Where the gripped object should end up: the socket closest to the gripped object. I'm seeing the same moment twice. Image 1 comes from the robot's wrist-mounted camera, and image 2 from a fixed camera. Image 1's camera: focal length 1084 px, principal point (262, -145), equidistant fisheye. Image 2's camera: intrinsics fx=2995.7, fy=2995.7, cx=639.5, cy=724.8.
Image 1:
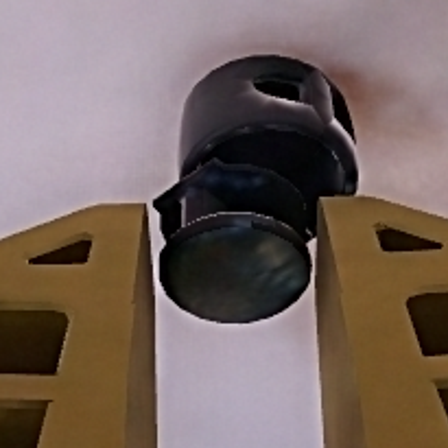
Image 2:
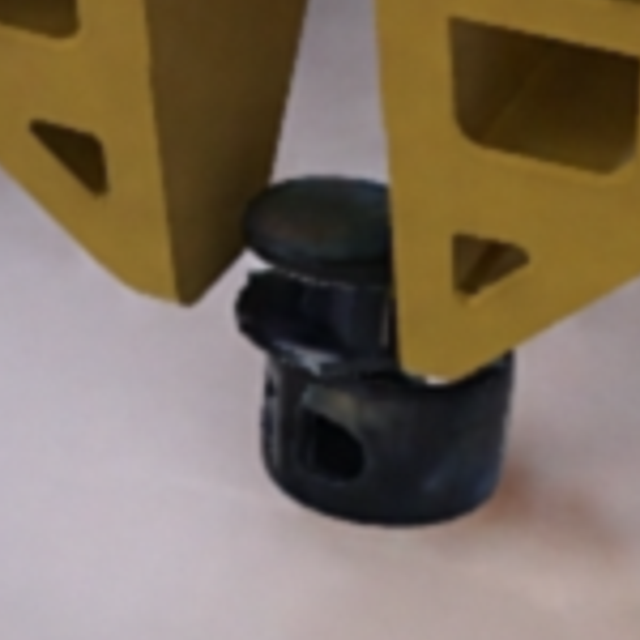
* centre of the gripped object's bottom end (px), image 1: (233, 216)
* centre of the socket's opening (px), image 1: (269, 188)
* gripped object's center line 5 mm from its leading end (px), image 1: (234, 255)
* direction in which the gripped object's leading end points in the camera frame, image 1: [-0.05, -0.42, 0.90]
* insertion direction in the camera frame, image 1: [-0.04, -0.40, 0.91]
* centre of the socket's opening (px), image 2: (394, 335)
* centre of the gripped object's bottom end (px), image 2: (335, 324)
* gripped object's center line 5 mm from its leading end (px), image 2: (341, 255)
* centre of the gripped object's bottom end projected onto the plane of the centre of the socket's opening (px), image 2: (334, 338)
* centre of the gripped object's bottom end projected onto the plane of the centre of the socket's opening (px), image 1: (232, 209)
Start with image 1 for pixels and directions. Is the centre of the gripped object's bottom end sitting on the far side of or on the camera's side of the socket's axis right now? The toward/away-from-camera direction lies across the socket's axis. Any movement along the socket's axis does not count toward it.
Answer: far side
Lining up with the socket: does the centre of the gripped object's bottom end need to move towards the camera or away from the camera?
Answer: towards
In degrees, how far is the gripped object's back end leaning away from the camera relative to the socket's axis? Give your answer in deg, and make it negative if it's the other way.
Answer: 1
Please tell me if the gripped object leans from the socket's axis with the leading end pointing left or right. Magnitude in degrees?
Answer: 0 degrees
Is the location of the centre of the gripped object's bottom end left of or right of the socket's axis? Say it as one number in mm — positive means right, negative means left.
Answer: -3.3
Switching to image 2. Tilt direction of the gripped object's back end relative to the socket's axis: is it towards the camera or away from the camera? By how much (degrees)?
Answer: 1 degree towards
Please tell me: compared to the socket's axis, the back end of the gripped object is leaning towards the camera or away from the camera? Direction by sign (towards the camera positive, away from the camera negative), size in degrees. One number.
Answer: 1
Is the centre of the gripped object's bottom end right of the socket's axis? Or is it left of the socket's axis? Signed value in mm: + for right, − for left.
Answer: -3.8
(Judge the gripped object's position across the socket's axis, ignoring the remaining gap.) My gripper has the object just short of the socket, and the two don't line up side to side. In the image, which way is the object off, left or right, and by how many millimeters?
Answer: Left, 3.8 mm
